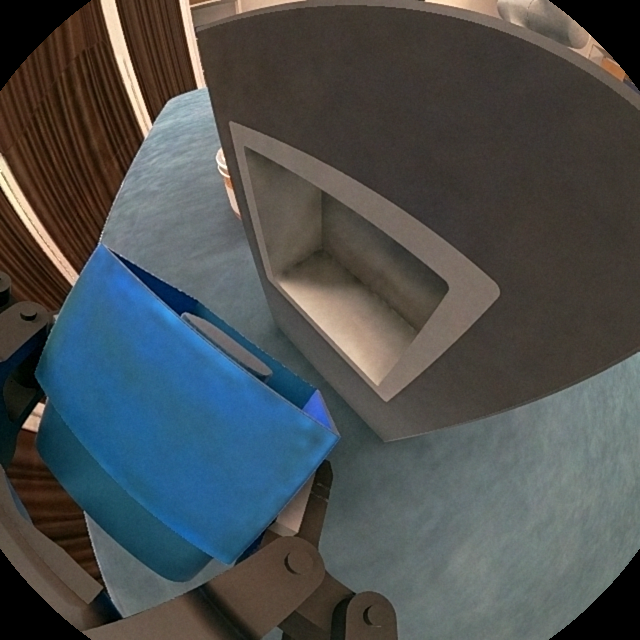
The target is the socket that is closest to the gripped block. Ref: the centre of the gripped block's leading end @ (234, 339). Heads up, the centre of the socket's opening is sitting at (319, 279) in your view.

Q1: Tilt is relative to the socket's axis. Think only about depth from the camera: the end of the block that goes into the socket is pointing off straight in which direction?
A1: Toward the camera

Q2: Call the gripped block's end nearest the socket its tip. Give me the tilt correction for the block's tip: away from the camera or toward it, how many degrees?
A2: Away from the camera, 6°

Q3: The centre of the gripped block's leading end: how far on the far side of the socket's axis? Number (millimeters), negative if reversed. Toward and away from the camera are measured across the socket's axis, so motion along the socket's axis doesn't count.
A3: -0.5

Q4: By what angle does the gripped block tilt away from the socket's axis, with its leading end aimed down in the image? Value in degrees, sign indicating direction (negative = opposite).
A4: -18

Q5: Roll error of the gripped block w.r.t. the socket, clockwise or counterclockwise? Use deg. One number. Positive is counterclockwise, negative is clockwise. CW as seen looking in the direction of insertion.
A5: -16

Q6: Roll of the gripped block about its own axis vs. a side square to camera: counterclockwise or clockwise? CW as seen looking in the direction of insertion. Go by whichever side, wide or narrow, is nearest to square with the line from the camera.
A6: Counterclockwise
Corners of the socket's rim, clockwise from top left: (243, 144), (451, 286), (377, 386), (273, 278)
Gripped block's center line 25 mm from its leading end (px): (187, 408)
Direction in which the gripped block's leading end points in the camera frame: [0.58, -0.80, 0.14]
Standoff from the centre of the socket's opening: 31.1 mm
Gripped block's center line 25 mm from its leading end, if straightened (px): (166, 391)
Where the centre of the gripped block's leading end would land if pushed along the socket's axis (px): (319, 277)
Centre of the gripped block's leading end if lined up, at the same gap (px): (235, 340)
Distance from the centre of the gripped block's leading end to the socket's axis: 0.6 mm
